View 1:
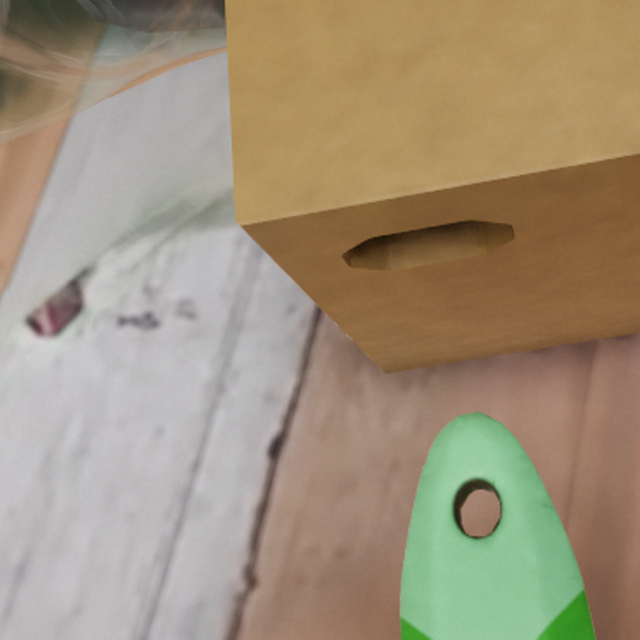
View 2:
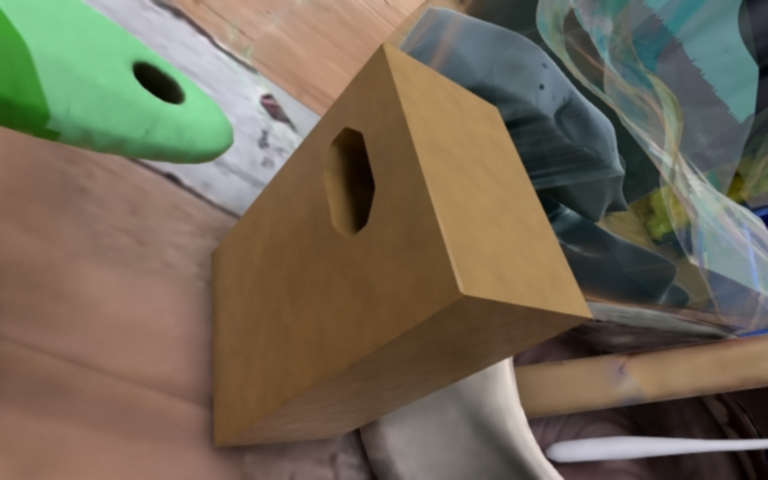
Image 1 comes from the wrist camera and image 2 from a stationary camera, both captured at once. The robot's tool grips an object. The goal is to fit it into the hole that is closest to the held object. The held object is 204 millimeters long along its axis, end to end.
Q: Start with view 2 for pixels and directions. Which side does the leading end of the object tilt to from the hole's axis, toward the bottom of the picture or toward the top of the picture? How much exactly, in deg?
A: Down, 6°
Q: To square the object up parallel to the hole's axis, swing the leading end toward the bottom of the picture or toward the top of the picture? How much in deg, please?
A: Up, 6°
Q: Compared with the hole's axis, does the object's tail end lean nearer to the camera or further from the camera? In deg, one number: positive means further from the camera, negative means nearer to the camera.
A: -6
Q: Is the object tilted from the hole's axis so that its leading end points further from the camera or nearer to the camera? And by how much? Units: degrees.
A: Further, 6°
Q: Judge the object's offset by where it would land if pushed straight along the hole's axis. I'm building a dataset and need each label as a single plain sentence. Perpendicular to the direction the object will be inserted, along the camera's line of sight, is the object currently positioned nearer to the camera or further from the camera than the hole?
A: It is positioned nearer to the camera.
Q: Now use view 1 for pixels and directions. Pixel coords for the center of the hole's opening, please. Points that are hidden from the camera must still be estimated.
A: (428, 246)
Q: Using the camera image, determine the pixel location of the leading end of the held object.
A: (469, 416)
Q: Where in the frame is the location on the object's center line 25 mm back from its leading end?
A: (490, 580)
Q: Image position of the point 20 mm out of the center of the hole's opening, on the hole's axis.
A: (443, 358)
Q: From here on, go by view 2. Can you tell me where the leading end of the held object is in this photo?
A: (228, 141)
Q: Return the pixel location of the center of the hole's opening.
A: (347, 180)
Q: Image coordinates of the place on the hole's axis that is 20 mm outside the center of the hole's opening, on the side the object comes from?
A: (270, 154)
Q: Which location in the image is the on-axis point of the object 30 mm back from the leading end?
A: (45, 57)
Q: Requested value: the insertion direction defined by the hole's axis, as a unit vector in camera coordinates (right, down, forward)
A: [0.76, 0.19, 0.62]
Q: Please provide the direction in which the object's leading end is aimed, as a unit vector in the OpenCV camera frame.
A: [0.66, 0.26, 0.71]
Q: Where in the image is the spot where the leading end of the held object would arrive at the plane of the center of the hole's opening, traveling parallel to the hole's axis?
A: (357, 184)
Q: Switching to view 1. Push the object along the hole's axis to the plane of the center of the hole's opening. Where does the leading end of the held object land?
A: (445, 237)
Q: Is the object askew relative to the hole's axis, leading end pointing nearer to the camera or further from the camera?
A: Further
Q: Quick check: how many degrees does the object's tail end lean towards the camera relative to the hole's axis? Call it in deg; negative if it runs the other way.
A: 9
